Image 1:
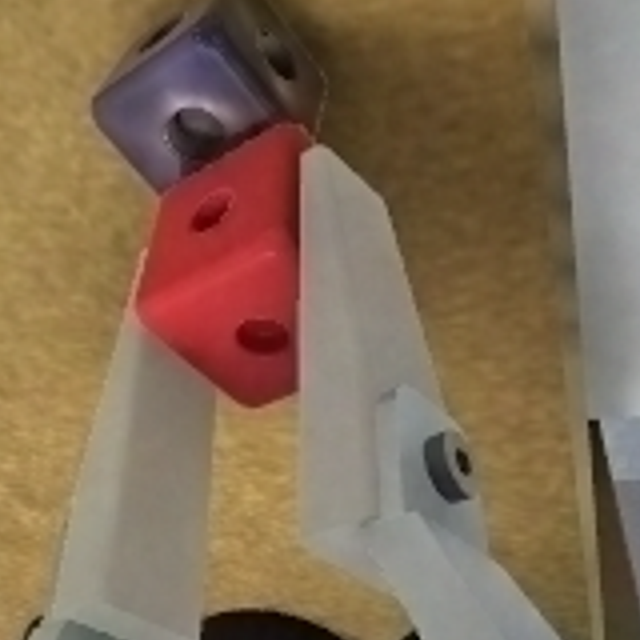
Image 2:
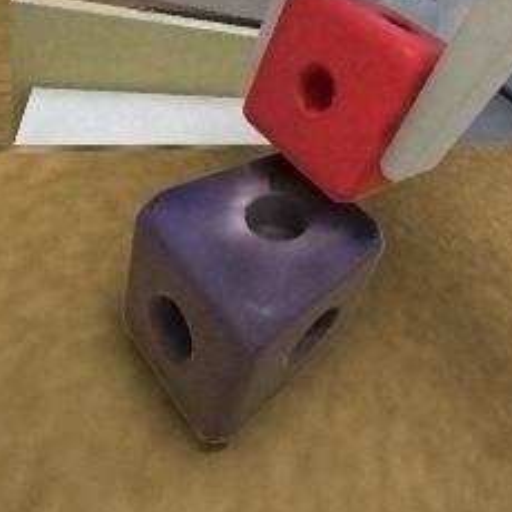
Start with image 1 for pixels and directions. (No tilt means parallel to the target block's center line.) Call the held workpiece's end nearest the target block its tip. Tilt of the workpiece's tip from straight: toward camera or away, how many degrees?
Toward, 5°
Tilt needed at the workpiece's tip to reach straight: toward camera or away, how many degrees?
Away, 5°
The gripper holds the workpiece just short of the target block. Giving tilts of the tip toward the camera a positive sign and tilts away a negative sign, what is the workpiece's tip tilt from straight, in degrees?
+5°
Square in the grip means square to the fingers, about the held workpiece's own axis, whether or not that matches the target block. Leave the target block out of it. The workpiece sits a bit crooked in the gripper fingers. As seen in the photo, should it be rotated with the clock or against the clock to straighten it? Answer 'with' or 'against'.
against
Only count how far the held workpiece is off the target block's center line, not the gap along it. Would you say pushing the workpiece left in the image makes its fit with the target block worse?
No
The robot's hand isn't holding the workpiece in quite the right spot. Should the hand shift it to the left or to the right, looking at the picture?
It should shift it to the left.
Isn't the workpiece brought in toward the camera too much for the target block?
No
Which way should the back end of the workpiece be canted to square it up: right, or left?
It should be canted left.
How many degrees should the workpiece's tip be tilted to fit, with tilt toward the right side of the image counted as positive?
7°
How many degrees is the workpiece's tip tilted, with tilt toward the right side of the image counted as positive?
-7°
